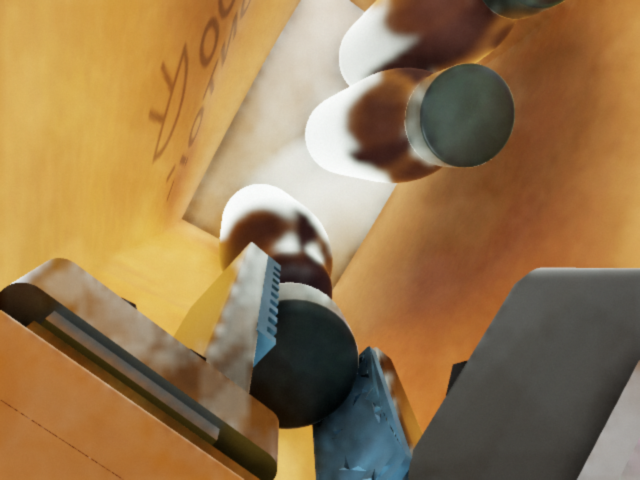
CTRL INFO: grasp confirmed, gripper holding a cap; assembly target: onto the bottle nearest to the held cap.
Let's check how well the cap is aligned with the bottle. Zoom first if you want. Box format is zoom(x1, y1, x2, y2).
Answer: zoom(180, 230, 400, 450)
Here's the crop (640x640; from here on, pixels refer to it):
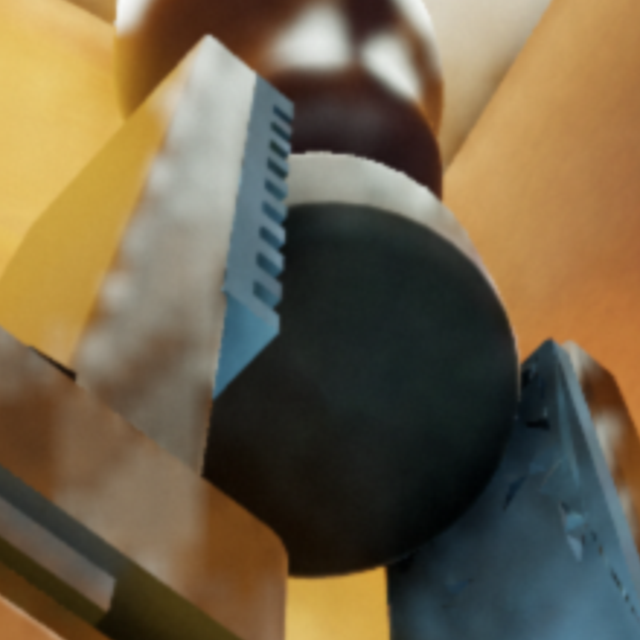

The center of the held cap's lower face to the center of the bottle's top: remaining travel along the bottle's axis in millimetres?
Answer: 27.0 mm

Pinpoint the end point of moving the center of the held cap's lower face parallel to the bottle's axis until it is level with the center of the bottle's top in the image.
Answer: (282,226)

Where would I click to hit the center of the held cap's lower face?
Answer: (312,323)

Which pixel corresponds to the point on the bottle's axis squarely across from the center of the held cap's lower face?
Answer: (374,290)

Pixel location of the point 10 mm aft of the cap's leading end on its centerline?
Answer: (320,373)

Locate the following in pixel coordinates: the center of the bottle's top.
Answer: (334,199)

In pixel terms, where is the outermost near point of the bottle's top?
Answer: (300,108)

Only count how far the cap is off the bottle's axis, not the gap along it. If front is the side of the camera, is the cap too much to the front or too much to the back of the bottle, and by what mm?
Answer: Too much to the back, 0.7 mm.

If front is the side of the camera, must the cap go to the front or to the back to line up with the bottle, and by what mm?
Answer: To the front, 0.7 mm.

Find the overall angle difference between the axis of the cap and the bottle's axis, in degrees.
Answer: 3°
